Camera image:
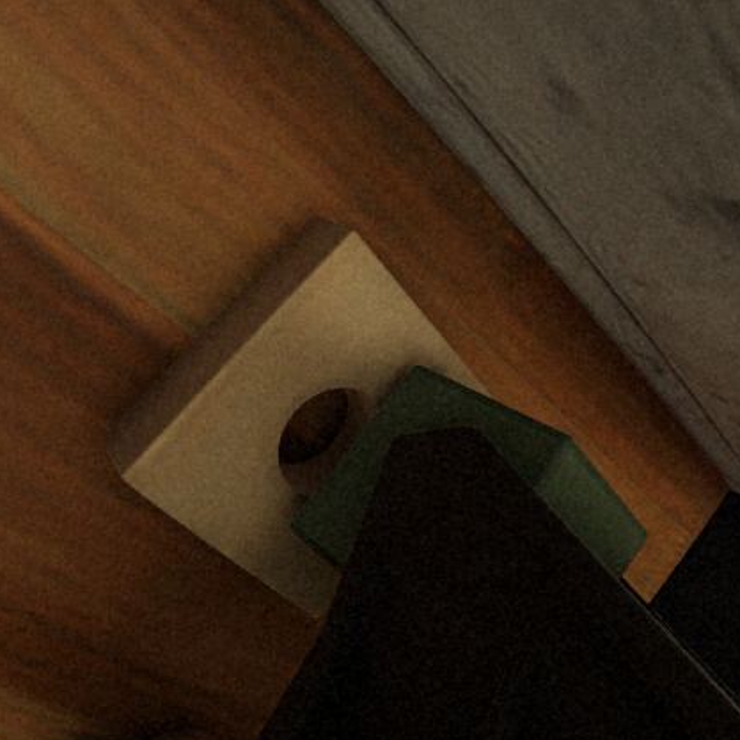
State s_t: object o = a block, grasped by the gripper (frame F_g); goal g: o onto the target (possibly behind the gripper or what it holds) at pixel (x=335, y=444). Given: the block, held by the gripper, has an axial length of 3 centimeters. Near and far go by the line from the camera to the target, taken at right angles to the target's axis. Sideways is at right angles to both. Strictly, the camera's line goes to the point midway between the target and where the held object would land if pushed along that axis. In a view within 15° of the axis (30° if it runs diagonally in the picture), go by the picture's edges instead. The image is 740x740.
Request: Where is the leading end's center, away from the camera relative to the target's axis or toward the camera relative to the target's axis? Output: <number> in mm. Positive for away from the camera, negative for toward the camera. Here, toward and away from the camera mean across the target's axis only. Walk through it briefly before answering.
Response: Leading end at (405, 491), target at (335, 444)
Gap along the axis ≈ 2.4 mm
Pushed straight on, it lands at (397, 483)
Its miss has a component of 72.2 px away from the camera
Scale that way ≈ 5.36 px/mm
Offset = 72.2 / 5.36 = 13.5 mm
So: +13.5
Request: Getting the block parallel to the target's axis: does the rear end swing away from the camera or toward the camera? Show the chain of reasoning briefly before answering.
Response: Leading end at (405, 491)
10 mm back along its center line: (449, 520)
If it were straight, that would be at (444, 521)
The difference has a component of 3.0 px away from the camera
At about 4.99 px/mm, that's 3.0 / 4.99 = 0.6 mm
Its rear end leans asin(0.6 / 10) = 3° that way, so its leading end points toward the camera
So: toward
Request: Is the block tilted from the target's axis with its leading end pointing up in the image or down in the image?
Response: down
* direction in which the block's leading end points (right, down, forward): [-0.61, -0.20, 0.76]
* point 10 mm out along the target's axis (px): (371, 475)
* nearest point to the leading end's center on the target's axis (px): (343, 452)
